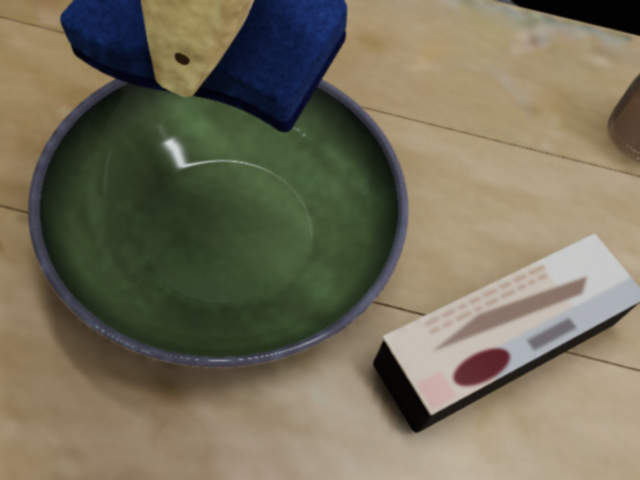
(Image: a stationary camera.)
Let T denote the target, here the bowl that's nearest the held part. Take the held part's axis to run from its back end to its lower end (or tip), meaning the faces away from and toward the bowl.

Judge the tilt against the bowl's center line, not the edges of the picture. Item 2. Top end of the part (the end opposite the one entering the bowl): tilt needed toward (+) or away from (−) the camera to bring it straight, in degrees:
-3°

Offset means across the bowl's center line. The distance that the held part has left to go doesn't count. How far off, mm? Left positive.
4.6 mm

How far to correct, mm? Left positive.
-4.6 mm

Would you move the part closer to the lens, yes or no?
Yes

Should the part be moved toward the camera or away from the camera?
toward the camera

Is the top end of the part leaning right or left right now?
Left
